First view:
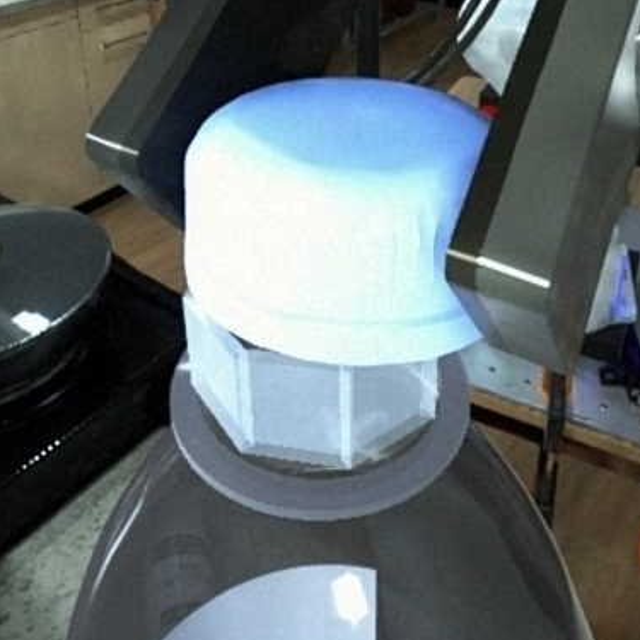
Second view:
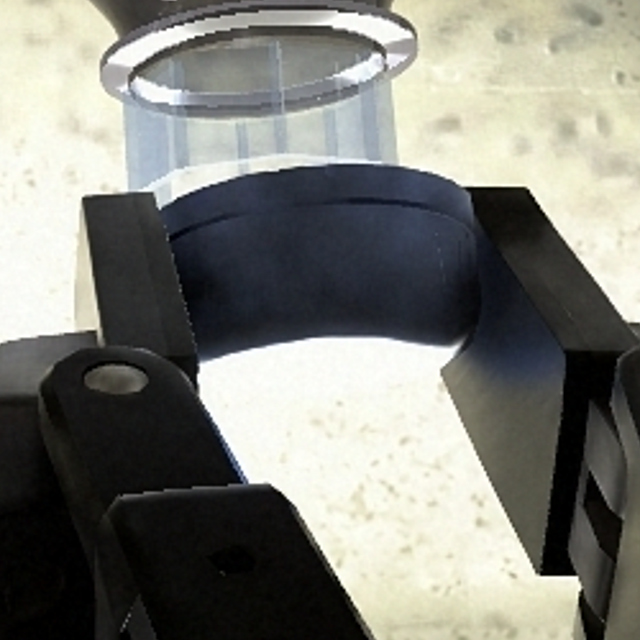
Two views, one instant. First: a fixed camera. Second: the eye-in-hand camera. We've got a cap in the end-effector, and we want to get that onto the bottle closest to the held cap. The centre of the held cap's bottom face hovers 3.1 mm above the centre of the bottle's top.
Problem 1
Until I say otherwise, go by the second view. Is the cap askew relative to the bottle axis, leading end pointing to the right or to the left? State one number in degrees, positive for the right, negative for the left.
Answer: -1
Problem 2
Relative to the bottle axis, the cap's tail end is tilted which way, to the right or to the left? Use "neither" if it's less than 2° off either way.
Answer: neither
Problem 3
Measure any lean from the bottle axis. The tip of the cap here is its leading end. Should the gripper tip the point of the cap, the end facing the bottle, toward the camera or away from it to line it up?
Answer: Toward the camera
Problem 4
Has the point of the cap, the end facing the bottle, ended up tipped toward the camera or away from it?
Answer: Away from it
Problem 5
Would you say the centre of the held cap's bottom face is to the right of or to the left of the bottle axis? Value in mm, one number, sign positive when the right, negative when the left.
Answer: 3.6
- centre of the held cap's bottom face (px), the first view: (349, 259)
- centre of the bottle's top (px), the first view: (316, 278)
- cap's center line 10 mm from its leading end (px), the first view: (354, 167)
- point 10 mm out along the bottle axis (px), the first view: (313, 192)
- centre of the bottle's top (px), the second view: (264, 192)
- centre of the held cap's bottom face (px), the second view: (303, 219)
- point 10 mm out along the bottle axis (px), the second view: (270, 290)
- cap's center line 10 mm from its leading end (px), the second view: (313, 317)
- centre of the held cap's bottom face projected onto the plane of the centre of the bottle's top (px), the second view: (301, 189)
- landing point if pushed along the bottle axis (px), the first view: (349, 285)
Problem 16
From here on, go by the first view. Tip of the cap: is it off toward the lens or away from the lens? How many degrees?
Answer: Toward the lens, 3°
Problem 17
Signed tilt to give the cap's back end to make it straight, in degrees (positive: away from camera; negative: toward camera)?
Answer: -3°
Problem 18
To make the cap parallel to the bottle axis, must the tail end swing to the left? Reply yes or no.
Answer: yes
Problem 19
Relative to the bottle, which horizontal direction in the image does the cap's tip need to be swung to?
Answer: Right
